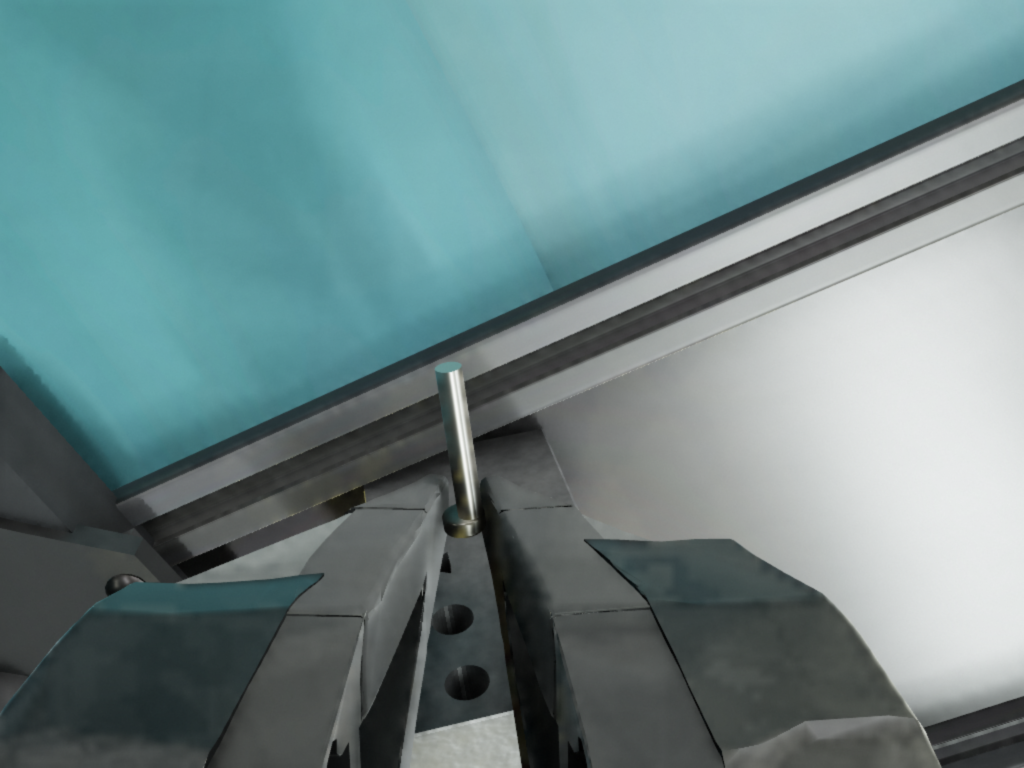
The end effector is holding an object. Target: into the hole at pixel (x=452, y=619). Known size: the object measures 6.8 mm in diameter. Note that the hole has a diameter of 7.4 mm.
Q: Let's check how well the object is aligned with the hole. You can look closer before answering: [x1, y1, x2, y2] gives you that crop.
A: [240, 340, 650, 750]
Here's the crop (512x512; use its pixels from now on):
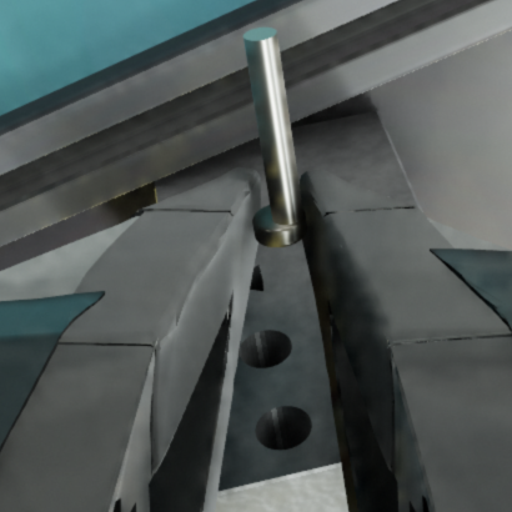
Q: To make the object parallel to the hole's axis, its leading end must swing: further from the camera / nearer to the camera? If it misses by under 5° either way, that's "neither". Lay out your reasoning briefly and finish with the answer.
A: If it were straight, the object would be seen about 51° from end-on
It's seen about 58° from end-on
Its back end leans 58 - 51 = 7° further from the camera, so its leading end points nearer to the camera
Answer: Further
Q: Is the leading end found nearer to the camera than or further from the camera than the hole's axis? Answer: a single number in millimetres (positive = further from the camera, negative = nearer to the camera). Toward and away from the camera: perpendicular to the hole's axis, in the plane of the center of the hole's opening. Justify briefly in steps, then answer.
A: Leading end at (281, 234), hole at (265, 348)
Gap along the axis ≈ 23.4 mm
Pushed straight in, it lands at (302, 367)
Its miss has a component of 25.3 px nearer to the camera
Scale that way ≈ 5.14 px/mm
Offset = 25.3 / 5.14 = 4.9 mm
Answer: -4.9
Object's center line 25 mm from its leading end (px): (253, 57)
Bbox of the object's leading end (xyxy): [255, 220, 307, 249]
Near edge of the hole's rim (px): (268, 367)
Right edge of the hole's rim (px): (291, 343)
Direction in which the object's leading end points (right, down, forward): [0.11, 0.91, 0.40]
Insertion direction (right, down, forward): [0.10, 0.85, 0.52]
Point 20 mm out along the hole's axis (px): (246, 238)
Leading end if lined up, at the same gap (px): (242, 217)
